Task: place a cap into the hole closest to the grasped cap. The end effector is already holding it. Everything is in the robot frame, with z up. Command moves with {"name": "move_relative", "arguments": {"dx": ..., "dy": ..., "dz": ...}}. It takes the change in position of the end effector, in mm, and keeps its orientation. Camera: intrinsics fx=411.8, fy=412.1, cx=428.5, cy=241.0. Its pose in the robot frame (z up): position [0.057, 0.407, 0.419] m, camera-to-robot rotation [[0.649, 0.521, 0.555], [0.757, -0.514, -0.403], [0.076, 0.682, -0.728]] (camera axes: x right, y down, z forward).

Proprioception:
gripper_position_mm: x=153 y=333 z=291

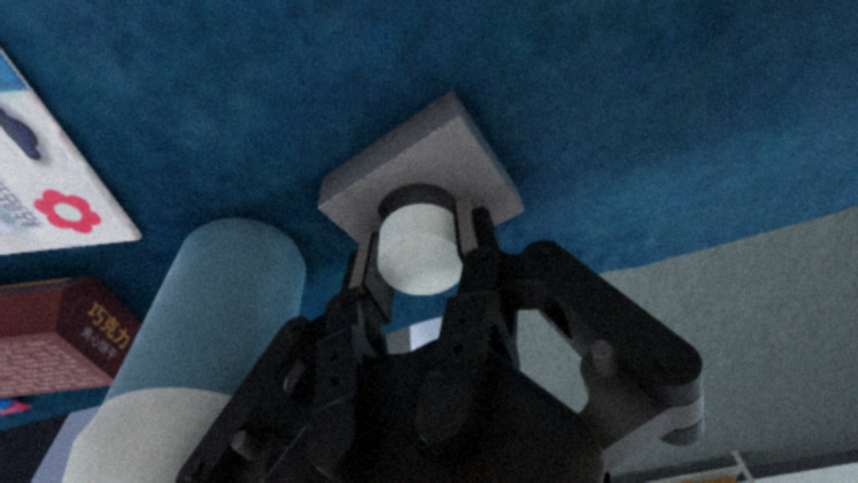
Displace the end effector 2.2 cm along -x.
{"name": "move_relative", "arguments": {"dx": -22, "dy": 0, "dz": 0}}
